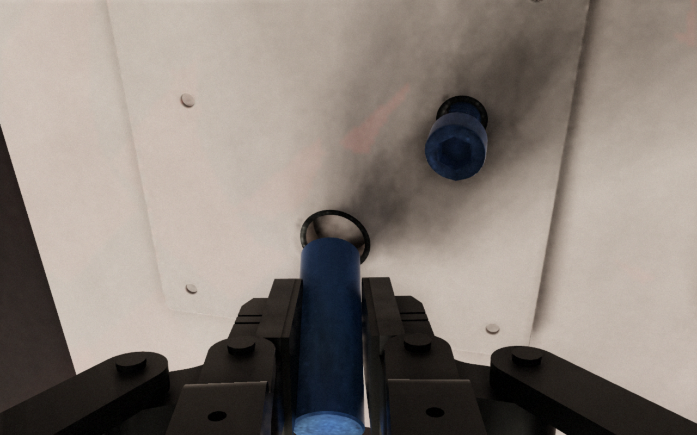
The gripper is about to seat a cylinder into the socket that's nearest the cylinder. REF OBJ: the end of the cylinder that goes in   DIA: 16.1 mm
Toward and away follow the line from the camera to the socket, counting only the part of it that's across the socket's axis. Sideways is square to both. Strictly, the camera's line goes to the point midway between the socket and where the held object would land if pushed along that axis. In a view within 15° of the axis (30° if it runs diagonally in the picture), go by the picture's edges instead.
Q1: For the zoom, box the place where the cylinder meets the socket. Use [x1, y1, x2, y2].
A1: [70, 85, 420, 435]
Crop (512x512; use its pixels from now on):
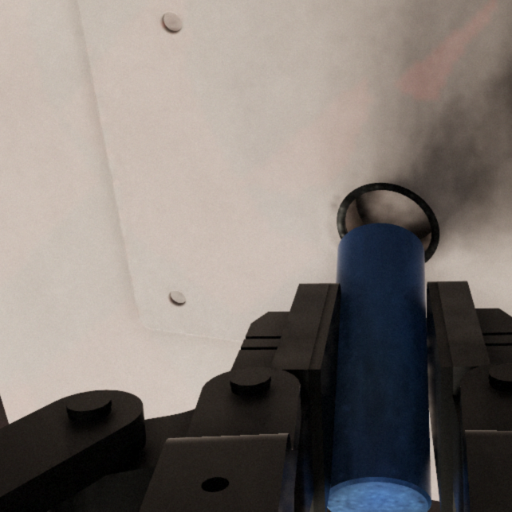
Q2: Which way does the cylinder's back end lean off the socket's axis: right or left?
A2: Right
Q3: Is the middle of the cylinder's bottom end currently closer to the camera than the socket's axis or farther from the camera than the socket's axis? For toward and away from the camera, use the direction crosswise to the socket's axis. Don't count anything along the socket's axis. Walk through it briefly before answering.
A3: Leading end at (381, 249), socket at (387, 228)
Gap along the axis ≈ 4.7 mm
Pushed straight in, it lands at (387, 236)
Its miss has a component of 7.0 px farther from the camera
Scale that way ≈ 4.34 px/mm
Offset = 7.0 / 4.34 = 1.6 mm
Answer: Farther
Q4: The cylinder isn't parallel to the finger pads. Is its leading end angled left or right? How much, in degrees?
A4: Right, 1°
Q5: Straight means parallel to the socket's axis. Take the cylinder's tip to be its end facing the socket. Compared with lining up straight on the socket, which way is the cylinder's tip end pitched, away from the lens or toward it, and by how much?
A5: Toward the lens, 11°
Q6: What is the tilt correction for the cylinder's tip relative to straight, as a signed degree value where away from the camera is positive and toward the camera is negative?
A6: +11°
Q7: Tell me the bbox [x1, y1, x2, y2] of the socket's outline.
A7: [344, 190, 431, 265]
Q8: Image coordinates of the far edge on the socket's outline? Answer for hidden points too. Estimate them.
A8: (373, 261)
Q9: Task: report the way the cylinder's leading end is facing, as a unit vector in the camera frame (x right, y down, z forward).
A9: [-0.01, -0.72, 0.69]
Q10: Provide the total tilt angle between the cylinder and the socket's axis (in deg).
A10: 20°
